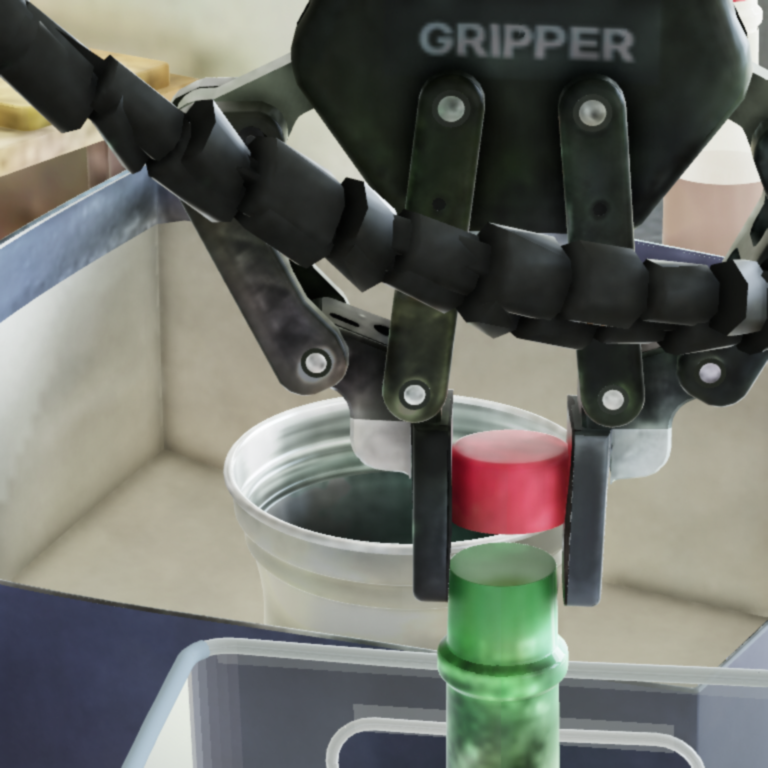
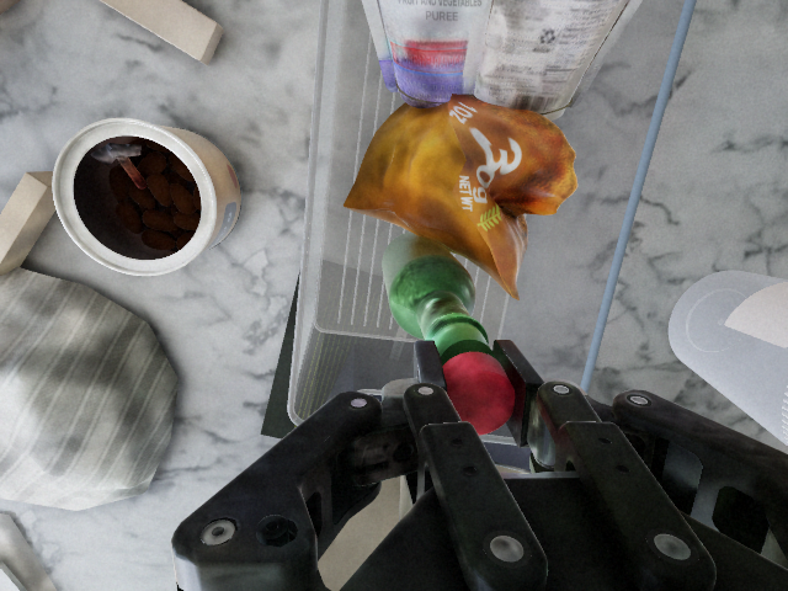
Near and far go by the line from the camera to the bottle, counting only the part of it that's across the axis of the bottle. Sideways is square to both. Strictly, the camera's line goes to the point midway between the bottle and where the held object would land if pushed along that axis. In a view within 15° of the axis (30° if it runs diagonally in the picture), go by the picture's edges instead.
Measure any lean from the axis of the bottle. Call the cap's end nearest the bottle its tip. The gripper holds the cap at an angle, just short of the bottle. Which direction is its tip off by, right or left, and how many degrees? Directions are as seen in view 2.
Right, 2 degrees

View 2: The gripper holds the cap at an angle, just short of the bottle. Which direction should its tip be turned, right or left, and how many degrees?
Left, 2 degrees

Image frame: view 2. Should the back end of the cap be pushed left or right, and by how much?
Right, 2°

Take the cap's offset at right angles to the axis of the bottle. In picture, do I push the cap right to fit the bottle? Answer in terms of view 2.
Yes

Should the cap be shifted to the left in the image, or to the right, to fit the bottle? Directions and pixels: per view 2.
It should be shifted to the right.

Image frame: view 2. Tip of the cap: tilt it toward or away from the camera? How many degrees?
Away, 4°

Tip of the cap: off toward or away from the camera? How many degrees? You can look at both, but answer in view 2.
Toward, 4°
